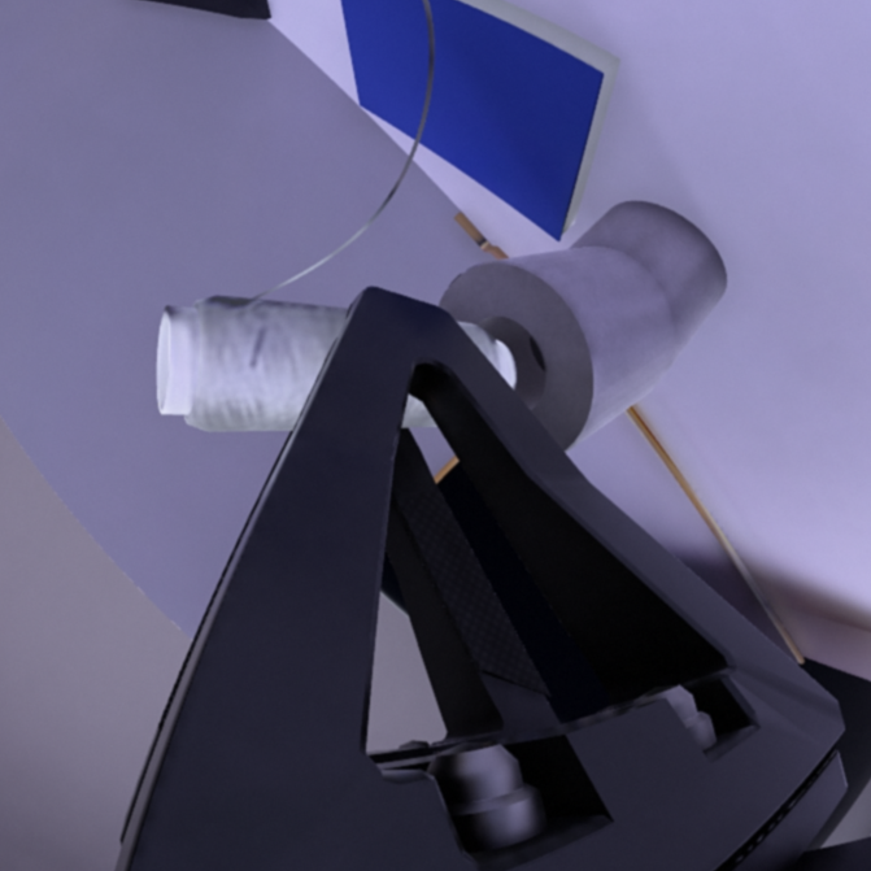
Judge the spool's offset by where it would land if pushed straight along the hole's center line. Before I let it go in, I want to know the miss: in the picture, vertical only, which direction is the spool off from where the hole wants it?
Down

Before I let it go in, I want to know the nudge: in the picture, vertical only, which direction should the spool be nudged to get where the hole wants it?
Up

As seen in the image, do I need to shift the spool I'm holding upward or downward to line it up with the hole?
upward

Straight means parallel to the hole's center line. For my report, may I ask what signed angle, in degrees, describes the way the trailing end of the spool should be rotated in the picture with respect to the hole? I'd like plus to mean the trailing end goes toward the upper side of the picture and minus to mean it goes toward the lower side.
-18°

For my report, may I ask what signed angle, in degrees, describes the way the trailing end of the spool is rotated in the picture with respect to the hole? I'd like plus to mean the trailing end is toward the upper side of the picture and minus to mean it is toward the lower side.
+18°
